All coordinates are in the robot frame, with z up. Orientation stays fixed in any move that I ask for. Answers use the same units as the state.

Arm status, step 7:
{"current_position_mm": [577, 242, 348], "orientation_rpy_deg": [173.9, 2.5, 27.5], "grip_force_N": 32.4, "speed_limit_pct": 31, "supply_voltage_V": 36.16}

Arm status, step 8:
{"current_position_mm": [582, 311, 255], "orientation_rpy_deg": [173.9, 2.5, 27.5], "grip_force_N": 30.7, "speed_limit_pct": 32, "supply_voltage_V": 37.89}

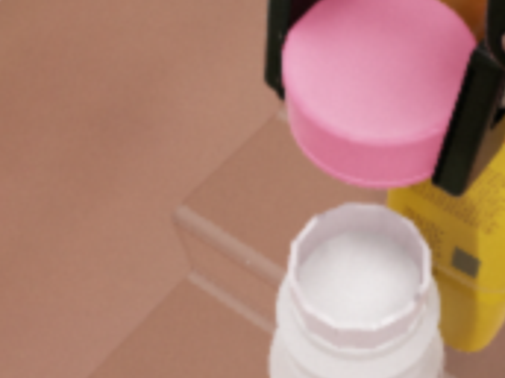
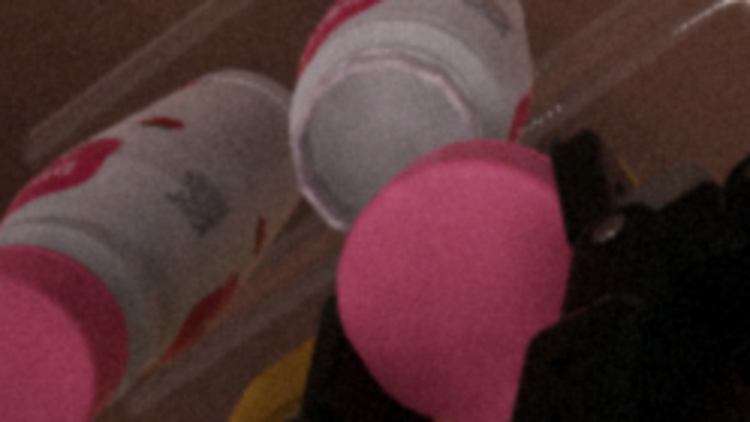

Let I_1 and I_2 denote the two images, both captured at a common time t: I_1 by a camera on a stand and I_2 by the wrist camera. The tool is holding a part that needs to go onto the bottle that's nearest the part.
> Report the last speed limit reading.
32%
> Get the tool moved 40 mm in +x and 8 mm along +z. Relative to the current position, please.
[40, 0, 8]
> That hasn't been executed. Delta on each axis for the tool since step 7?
[5, 69, -93]
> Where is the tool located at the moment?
[582, 311, 255]
